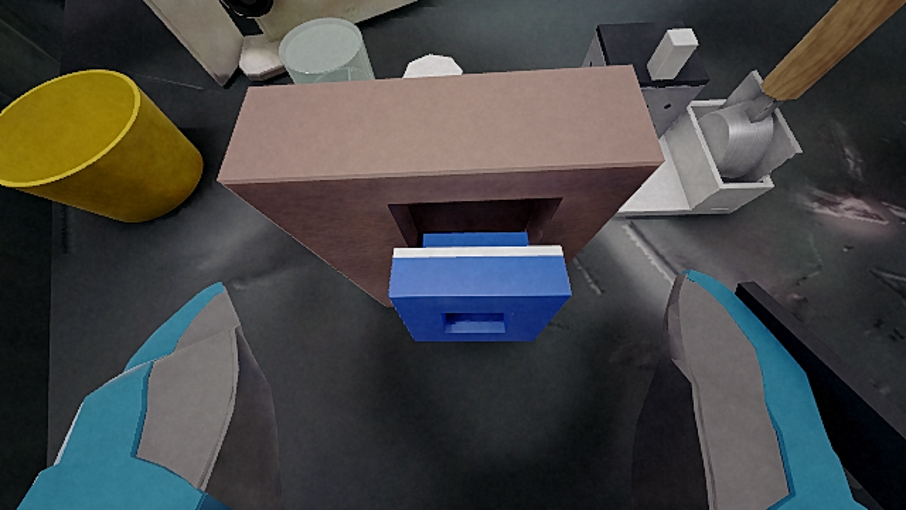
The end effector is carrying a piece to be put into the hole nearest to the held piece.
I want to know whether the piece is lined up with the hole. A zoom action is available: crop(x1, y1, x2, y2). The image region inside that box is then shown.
crop(340, 70, 650, 380)
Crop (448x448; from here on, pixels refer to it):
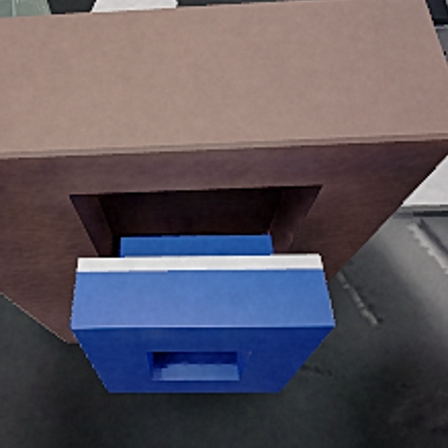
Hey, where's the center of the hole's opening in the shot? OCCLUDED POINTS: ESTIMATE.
(192, 243)
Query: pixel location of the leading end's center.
(193, 272)
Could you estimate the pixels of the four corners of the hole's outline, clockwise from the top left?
(67, 194), (323, 184), (273, 275), (110, 279)
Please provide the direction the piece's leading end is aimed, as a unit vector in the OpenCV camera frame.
[0.00, -0.86, 0.50]
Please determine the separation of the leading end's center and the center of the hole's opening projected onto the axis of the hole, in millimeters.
4.3
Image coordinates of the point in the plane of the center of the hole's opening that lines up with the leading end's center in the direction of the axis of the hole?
(192, 255)
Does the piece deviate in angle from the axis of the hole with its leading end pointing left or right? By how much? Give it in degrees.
0 deg
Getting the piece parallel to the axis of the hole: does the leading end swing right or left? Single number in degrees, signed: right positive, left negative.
0
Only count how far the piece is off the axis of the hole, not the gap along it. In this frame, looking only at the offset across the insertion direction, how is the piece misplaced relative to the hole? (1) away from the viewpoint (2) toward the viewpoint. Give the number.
1
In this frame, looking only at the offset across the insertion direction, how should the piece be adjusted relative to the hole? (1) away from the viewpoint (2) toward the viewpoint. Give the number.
2
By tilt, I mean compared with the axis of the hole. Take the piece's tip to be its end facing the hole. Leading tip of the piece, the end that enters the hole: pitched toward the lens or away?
Away
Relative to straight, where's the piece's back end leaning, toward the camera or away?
It's leaning toward the camera.
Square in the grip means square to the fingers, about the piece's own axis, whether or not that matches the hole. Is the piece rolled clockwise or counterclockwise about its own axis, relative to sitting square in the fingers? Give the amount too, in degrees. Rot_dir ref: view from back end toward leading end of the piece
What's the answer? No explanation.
1 deg clockwise
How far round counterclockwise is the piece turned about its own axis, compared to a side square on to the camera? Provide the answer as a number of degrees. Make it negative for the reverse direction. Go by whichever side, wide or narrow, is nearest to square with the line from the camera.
-3
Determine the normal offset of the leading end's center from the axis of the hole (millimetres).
7.2
